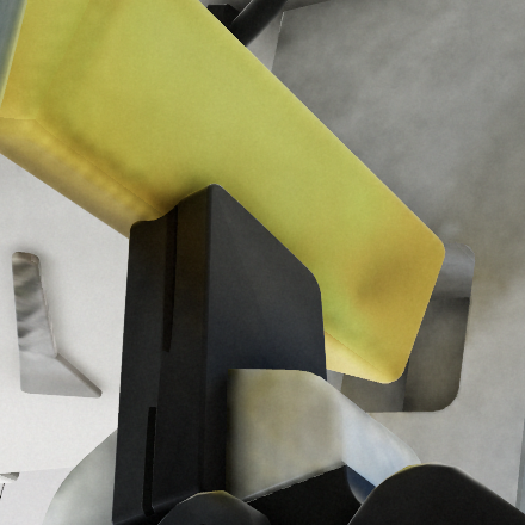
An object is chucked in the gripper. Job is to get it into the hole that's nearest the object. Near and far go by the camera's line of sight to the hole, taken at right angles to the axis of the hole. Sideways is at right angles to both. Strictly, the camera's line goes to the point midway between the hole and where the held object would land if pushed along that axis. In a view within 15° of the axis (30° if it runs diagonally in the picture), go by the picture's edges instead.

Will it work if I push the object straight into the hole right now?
Not yet. Twist the object 14° counterclockwise, as seen from its tail end. Then guide it straight in.

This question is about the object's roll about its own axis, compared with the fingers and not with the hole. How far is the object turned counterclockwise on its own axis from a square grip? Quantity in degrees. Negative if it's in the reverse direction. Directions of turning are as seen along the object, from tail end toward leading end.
-32

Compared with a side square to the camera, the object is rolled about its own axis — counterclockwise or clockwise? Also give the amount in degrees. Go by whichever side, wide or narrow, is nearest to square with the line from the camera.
23° counterclockwise

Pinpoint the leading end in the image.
(386, 309)

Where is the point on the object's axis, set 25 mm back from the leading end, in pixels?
(295, 235)

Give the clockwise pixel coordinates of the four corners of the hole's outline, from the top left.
(363, 252), (477, 239), (456, 410), (336, 414)

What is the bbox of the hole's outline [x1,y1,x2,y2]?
[336, 239, 477, 414]

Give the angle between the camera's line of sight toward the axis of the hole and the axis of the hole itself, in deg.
37

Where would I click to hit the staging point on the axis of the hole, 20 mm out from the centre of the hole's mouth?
(340, 270)

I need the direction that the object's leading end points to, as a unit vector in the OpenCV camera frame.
[0.49, 0.39, 0.78]

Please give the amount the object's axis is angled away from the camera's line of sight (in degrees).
38

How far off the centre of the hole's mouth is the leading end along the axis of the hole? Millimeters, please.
6.3 mm

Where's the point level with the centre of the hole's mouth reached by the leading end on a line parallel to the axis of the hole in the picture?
(406, 326)

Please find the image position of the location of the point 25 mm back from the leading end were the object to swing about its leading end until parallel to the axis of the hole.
(295, 232)
